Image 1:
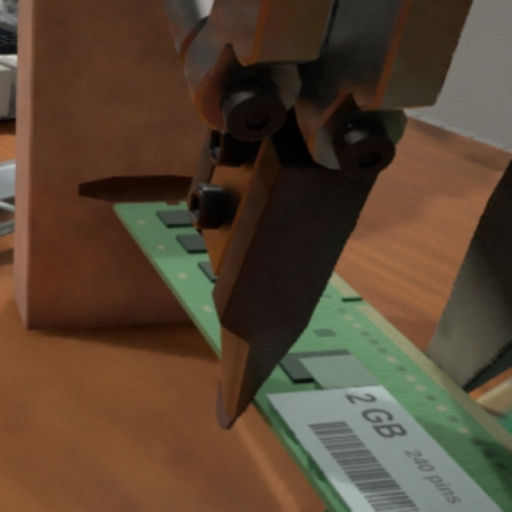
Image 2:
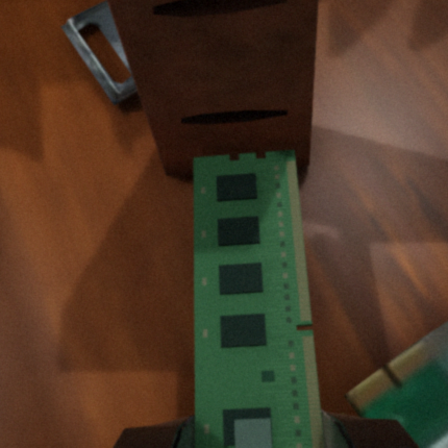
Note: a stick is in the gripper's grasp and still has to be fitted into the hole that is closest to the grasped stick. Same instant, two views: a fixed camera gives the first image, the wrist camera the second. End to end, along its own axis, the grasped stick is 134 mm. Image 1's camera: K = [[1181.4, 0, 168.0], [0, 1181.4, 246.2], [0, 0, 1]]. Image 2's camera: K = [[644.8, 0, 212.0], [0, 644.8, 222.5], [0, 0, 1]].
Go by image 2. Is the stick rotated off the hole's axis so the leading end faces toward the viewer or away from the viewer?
away
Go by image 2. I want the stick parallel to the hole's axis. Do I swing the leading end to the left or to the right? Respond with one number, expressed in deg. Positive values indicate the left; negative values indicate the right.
0
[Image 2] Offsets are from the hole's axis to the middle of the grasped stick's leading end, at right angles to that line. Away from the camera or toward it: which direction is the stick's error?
Toward the camera.
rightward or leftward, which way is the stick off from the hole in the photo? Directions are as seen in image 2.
rightward
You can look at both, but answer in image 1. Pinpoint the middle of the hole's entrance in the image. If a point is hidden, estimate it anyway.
[153, 188]
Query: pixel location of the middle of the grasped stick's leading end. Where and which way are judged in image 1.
[184, 204]
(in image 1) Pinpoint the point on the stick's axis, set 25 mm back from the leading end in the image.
[220, 245]
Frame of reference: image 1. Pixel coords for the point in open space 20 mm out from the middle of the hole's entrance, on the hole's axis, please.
[178, 222]
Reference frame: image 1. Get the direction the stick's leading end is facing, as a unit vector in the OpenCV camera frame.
[-0.25, -0.34, 0.91]
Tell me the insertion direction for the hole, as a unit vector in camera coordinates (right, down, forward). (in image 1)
[-0.25, -0.39, 0.89]
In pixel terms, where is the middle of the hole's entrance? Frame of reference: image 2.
[233, 117]
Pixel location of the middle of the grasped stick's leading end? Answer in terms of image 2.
[243, 154]
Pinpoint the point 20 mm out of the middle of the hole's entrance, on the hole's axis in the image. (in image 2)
[236, 172]
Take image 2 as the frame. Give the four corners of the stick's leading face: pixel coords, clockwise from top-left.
[193, 156], [294, 149], [294, 152], [193, 158]
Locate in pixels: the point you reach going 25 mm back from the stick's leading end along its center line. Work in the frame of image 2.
[246, 228]
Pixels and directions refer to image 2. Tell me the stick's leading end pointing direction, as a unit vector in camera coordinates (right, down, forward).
[-0.01, -0.87, 0.49]
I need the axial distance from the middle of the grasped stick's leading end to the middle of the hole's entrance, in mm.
15.1
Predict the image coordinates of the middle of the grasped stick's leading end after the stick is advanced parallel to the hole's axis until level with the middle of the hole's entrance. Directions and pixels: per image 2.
[241, 112]
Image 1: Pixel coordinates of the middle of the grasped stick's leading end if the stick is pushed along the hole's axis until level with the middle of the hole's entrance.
[166, 179]
